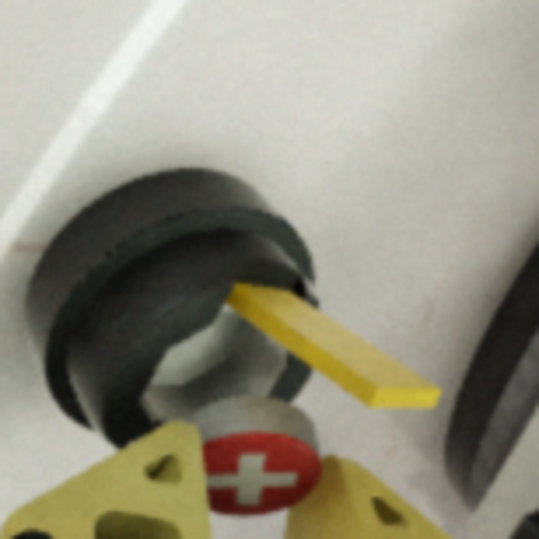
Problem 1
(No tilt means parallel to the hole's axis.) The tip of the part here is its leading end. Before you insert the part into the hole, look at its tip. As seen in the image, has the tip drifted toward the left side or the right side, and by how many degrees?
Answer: The right side, 23 degrees

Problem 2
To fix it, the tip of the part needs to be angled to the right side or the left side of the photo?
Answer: It needs to be angled to the left side.

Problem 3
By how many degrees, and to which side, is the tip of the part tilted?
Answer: 23° to the right

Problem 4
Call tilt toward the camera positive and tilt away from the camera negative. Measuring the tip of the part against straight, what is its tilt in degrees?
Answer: -8°

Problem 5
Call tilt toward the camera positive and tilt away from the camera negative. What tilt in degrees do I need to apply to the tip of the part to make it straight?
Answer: +8°

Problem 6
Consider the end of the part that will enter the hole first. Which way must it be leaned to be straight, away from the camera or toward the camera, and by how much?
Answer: Toward the camera, 8°
